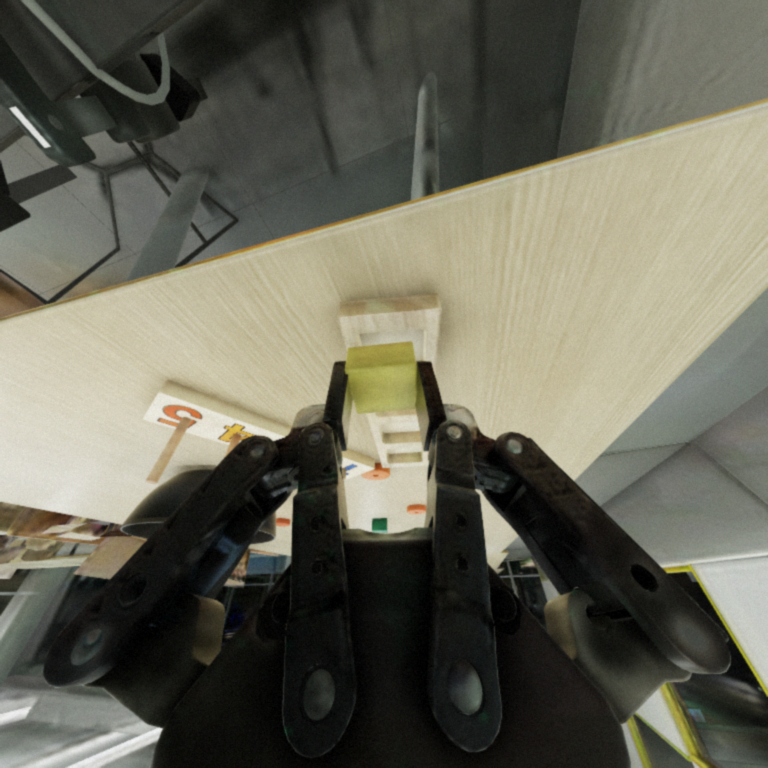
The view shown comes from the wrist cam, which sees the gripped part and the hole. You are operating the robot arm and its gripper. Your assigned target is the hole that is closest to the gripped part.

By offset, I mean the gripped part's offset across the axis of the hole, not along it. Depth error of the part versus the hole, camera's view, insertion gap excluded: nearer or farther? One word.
nearer
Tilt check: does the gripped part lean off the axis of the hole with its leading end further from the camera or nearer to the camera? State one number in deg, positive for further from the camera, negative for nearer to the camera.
7
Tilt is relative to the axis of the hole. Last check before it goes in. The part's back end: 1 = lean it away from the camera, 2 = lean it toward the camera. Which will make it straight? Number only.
1
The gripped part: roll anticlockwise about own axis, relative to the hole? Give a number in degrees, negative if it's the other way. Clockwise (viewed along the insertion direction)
1
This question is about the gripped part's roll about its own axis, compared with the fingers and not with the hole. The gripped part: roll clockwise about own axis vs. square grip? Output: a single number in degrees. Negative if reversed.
-7
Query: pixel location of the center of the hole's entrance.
(393, 355)
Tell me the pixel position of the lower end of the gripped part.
(383, 367)
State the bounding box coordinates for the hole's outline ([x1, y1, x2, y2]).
[354, 328, 427, 378]
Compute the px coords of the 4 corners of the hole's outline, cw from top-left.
(354, 334), (427, 328), (425, 373), (365, 378)
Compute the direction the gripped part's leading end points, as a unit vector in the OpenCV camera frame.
[-0.02, -0.71, 0.71]
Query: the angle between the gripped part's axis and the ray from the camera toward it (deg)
41°
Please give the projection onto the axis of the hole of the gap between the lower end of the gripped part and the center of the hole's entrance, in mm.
21.8 mm
